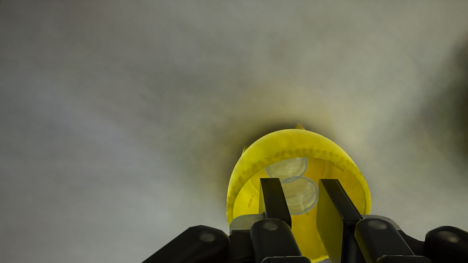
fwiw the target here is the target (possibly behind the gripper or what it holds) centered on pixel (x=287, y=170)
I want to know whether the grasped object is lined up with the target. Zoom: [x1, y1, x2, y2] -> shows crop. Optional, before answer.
[230, 110, 340, 220]
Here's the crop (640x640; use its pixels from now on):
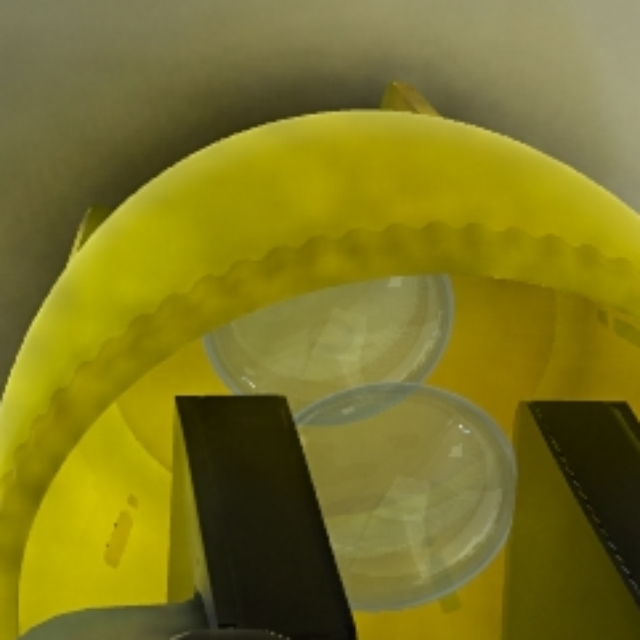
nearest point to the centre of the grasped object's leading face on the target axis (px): (378, 500)
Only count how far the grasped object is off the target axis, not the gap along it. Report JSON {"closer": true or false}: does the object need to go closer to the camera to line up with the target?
{"closer": false}
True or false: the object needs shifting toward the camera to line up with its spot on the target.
False
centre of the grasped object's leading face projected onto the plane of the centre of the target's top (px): (336, 322)
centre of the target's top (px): (337, 350)
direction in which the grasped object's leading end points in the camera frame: [-0.02, -0.62, 0.79]
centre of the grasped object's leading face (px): (377, 471)
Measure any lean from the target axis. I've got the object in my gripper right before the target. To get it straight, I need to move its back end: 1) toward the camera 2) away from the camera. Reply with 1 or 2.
1
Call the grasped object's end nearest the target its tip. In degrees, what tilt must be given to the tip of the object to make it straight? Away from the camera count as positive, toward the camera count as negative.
+9°
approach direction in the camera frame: [-0.04, -0.48, 0.88]
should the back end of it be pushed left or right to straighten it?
right
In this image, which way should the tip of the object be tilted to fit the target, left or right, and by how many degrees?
Left, 4 degrees
